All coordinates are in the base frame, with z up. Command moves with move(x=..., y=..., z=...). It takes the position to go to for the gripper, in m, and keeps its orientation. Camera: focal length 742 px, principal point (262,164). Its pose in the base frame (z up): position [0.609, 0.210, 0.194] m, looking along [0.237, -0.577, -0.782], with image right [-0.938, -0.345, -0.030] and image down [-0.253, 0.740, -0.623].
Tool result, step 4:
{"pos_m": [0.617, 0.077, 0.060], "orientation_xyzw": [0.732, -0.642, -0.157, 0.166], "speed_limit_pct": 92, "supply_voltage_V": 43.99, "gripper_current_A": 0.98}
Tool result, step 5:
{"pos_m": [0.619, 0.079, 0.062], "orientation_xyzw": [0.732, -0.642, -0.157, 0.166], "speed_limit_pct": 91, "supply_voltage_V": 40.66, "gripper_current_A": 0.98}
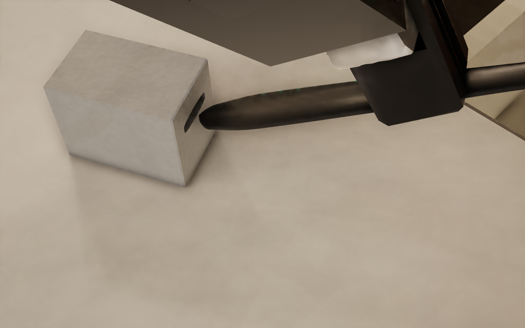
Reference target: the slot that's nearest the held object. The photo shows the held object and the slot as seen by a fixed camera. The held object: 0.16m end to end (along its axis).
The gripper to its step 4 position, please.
move(x=0.617, y=0.077, z=0.060)

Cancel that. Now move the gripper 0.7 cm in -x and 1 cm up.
move(x=0.612, y=0.079, z=0.072)
